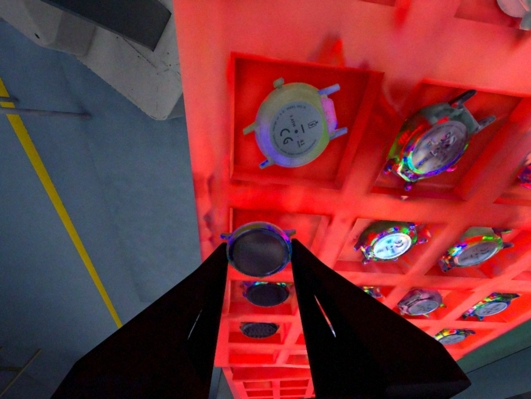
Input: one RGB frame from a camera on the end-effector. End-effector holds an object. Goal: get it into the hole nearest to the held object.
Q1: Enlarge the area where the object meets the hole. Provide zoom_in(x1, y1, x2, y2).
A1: zoom_in(130, 120, 360, 350)
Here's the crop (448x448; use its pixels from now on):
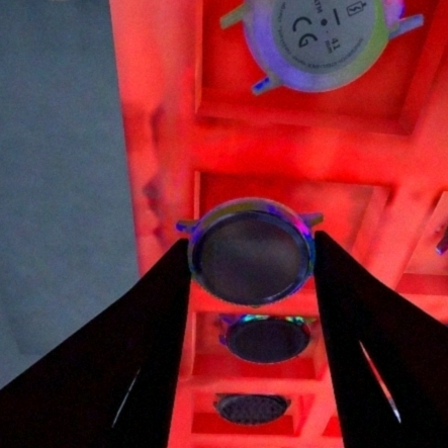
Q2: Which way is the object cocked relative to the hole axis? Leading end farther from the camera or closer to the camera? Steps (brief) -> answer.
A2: If it were straight, the object would be seen about 45° from end-on
It's seen about 37° from end-on
Its back end leans 45 - 37 = 8° closer to the camera, so its leading end points farther from the camera
Answer: Farther
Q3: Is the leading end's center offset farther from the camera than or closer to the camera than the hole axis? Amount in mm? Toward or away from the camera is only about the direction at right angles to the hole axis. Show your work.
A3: Leading end at (252, 241), hole at (283, 238)
Gap along the axis ≈ 5.6 mm
Pushed straight in, it lands at (252, 230)
Its miss has a component of 10.0 px closer to the camera
Scale that way ≈ 1.95 px/mm
Offset = 10.0 / 1.95 = 5.1 mm
Answer: Closer, 5.1 mm
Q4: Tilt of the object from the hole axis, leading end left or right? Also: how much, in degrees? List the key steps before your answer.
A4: Leading end at (252, 241)
10 mm back along its center line: (251, 259)
If it were straight, that would be at (251, 263)
The difference has a component of 0.2 px right
At about 3.01 px/mm, that's 0.2 / 3.01 = 0.1 mm
Its back end leans asin(0.1 / 10) = 1° that way, so its leading end points left
Answer: Left, 1 degree
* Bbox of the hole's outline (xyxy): [192, 169, 392, 291]
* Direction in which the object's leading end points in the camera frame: [-0.02, -0.38, 0.92]
